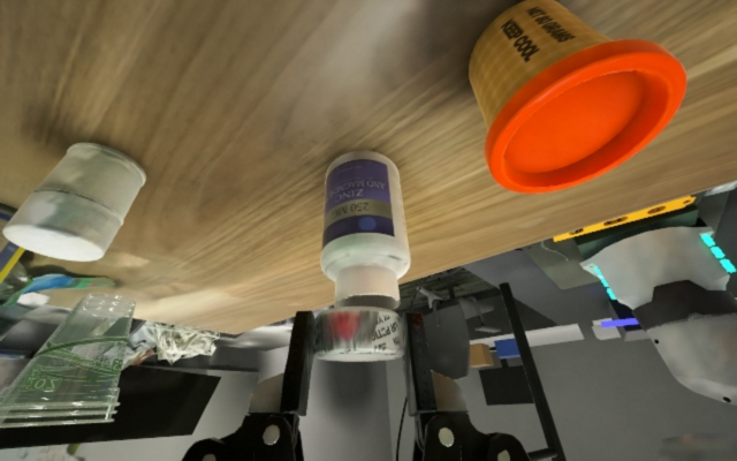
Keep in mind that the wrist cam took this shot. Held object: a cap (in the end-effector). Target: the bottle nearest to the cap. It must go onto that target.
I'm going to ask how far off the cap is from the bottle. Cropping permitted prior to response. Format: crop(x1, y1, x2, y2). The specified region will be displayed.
crop(290, 260, 440, 410)
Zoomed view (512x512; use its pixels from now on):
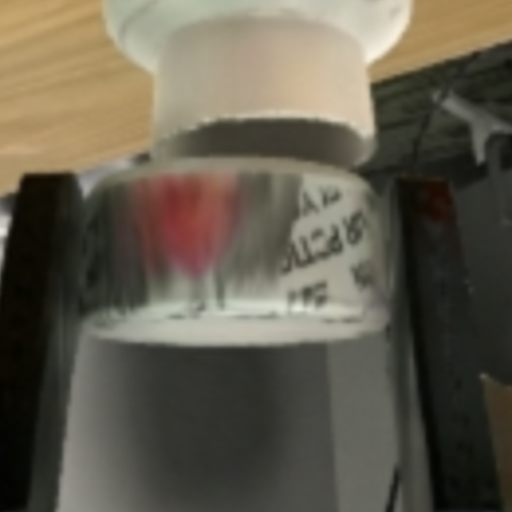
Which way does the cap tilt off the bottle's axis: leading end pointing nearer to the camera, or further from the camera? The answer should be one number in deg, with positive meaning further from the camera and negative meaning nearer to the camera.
-4
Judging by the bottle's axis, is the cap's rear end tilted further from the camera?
yes
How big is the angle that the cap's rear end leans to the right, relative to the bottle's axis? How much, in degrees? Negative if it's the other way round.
-1
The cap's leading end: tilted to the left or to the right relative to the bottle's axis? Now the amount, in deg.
1 deg right
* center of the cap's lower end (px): (230, 188)
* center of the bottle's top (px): (264, 153)
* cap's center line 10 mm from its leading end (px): (231, 267)
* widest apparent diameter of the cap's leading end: 285 px
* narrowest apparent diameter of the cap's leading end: 62 px
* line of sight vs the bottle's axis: 72 deg
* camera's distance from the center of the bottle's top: 13.1 cm
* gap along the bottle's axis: 4.1 mm
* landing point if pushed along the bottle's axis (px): (230, 158)
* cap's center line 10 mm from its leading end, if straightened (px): (232, 266)
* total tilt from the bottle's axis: 4 deg
